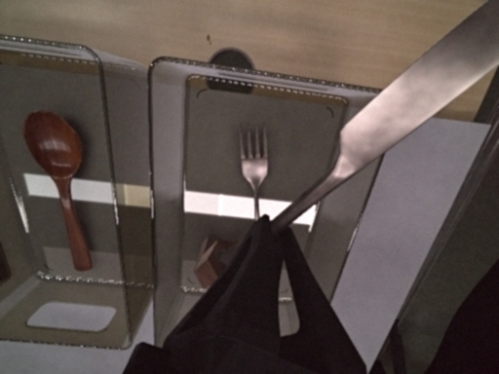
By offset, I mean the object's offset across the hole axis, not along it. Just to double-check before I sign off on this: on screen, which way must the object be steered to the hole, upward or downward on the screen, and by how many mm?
Upward, 4.0 mm
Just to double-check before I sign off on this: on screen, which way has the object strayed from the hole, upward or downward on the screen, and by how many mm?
Downward, 4.0 mm
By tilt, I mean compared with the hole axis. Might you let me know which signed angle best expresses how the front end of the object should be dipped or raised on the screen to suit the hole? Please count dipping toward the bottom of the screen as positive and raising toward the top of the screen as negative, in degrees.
-9°
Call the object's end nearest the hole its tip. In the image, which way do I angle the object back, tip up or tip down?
Tip up
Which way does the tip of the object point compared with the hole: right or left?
Left
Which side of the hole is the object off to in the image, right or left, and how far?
Left, 2.6 mm
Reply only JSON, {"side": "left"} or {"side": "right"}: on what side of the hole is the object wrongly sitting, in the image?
{"side": "left"}
